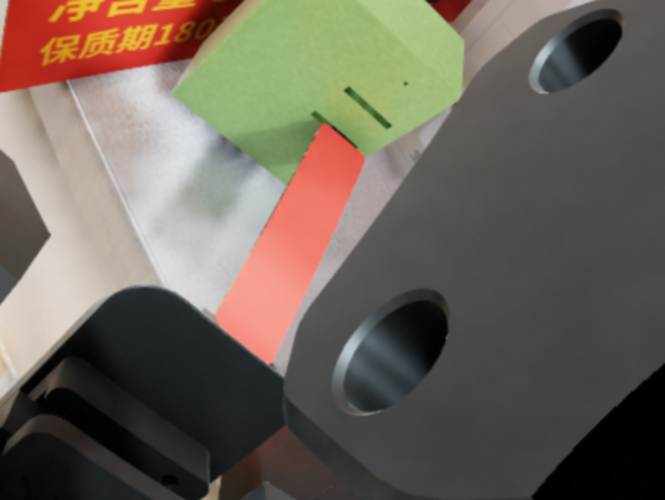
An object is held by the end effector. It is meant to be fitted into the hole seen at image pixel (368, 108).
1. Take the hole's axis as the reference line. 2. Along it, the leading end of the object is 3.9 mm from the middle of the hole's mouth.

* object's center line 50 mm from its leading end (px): (286, 256)
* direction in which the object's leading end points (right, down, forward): [0.45, -0.63, 0.63]
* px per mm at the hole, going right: 3.2
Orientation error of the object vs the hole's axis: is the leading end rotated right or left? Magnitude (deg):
right, 6 degrees
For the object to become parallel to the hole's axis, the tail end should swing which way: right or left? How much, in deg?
right, 6 degrees
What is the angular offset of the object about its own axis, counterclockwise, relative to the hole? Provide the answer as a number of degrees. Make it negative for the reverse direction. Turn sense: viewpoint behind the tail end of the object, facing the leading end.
6
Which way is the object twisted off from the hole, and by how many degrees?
Counterclockwise, 6°
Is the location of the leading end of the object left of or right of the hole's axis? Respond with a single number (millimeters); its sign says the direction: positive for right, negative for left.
-4.7
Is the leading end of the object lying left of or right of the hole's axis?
left
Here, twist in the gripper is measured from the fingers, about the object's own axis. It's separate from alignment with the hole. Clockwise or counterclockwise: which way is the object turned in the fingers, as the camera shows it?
counterclockwise
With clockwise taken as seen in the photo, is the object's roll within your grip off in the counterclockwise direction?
Yes
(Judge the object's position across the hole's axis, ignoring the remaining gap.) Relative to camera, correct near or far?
Near
